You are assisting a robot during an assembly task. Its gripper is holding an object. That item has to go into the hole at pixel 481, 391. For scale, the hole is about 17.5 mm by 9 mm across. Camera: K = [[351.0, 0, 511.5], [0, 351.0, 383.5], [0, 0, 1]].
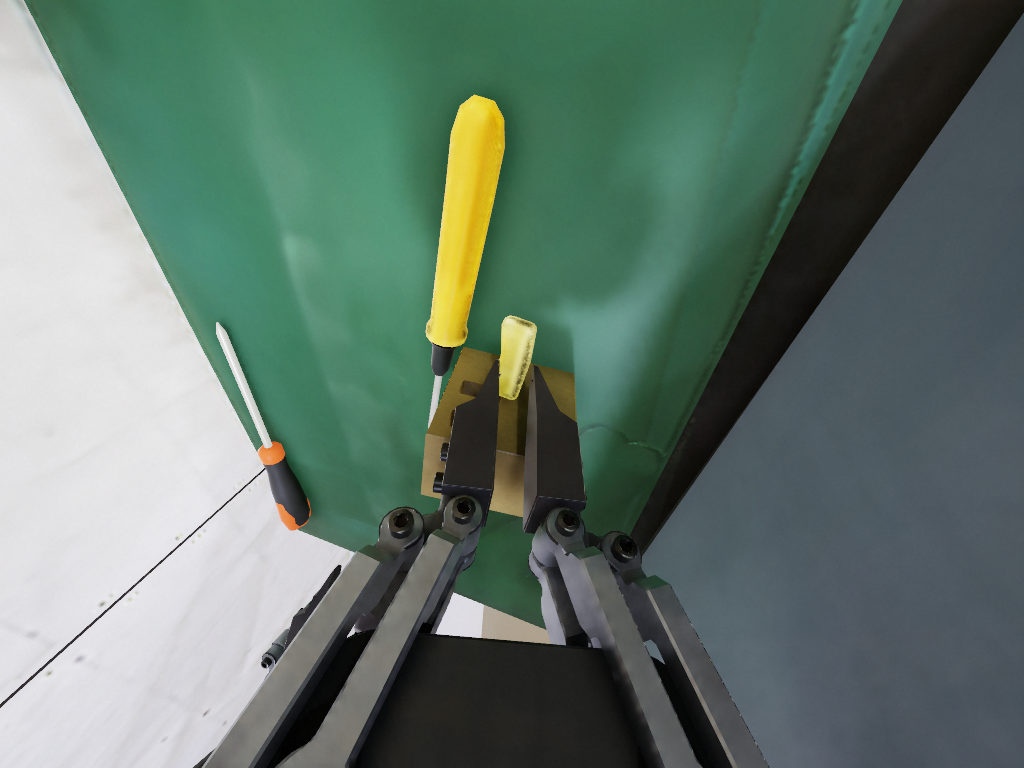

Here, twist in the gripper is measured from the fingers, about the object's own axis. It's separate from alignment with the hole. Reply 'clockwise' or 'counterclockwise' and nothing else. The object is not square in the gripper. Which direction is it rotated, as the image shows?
clockwise

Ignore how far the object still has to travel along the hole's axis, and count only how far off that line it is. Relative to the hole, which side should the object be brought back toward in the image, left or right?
Left

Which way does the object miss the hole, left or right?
right

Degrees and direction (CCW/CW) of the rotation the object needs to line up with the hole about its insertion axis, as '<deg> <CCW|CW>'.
8 CCW

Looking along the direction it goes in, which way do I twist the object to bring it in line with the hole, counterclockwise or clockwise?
Twist it 8° counterclockwise.
